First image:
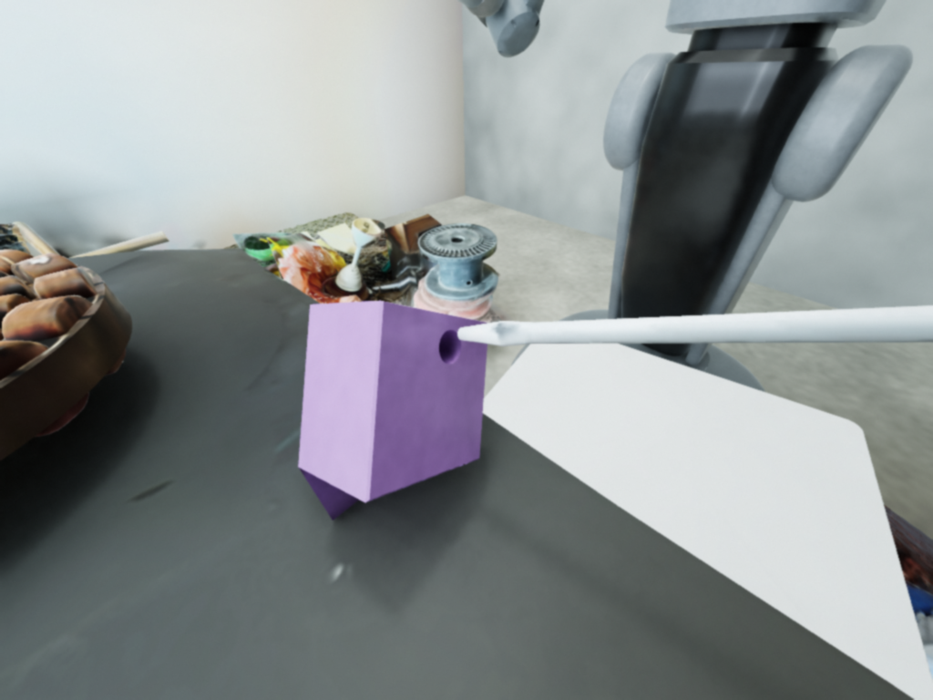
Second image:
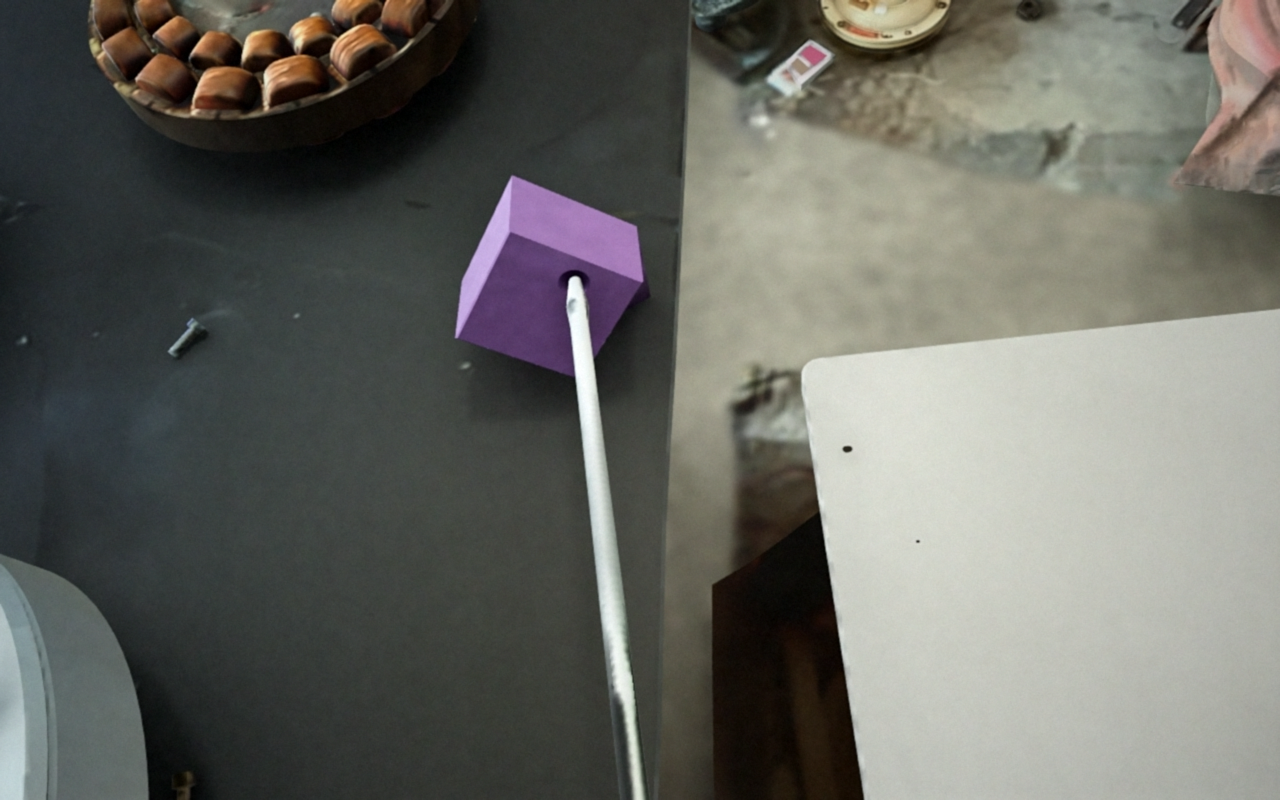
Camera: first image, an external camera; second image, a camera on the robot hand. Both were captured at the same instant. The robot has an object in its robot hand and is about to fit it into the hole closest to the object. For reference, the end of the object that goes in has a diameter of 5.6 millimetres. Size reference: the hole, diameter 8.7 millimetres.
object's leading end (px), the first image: [461, 333]
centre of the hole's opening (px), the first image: [450, 347]
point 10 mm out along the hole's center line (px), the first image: [483, 349]
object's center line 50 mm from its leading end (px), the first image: [726, 326]
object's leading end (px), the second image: [575, 281]
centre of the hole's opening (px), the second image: [574, 282]
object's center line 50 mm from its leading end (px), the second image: [590, 409]
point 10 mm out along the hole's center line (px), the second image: [574, 305]
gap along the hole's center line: 0.4 cm
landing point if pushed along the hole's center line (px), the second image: [574, 272]
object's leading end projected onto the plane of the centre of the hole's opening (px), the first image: [448, 333]
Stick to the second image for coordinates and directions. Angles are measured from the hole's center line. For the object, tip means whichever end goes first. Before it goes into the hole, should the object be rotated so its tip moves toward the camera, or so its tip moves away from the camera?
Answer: It should be rotated so its tip moves toward the camera.
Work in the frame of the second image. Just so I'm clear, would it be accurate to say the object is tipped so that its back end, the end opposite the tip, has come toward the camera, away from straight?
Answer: Yes
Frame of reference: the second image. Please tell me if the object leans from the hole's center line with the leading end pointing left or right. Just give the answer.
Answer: left
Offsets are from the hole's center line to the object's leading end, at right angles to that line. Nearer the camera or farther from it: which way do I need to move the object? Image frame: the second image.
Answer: Farther from it.
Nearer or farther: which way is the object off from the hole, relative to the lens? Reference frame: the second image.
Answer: Nearer
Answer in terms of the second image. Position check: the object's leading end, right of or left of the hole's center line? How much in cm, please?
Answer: 0.0 cm
